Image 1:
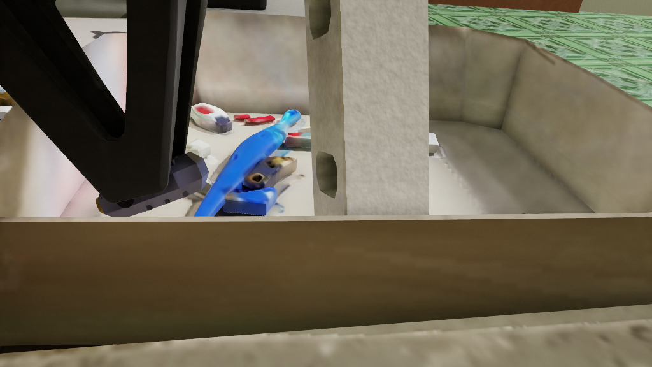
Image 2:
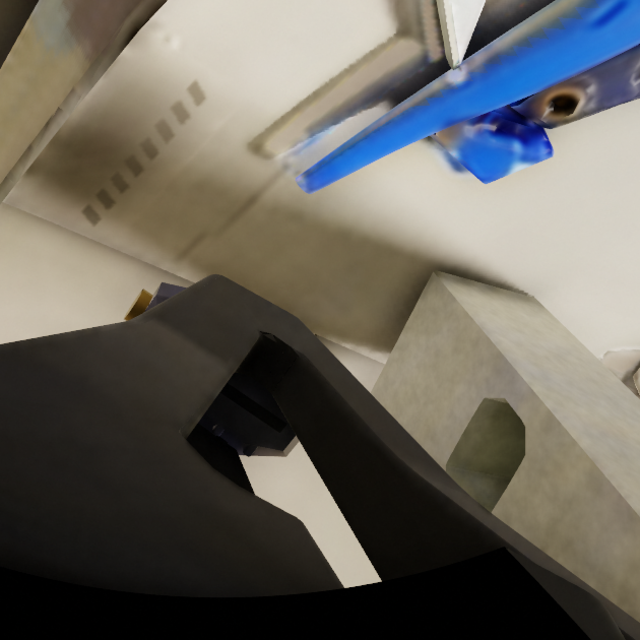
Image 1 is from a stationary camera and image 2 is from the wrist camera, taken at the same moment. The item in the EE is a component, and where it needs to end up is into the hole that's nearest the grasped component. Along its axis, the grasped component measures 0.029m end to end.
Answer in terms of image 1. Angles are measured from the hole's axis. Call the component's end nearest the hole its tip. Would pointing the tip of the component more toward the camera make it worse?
Yes
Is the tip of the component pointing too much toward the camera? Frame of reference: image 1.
Yes
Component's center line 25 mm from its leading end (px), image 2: (155, 318)
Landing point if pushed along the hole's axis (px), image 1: (322, 158)
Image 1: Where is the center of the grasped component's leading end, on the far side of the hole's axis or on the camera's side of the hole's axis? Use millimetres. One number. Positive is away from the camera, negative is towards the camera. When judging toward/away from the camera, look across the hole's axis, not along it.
+2.7
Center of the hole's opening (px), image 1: (326, 173)
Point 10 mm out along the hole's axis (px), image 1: (291, 176)
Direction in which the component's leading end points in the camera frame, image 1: [0.94, -0.35, 0.01]
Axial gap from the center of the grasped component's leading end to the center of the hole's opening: 32.9 mm
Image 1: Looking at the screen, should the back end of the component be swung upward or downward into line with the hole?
upward
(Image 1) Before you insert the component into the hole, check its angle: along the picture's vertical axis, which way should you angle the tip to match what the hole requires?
Down
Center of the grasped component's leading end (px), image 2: (307, 422)
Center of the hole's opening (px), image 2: (483, 459)
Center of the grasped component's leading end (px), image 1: (203, 167)
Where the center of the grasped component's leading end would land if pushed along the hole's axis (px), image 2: (506, 463)
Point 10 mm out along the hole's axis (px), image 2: (427, 448)
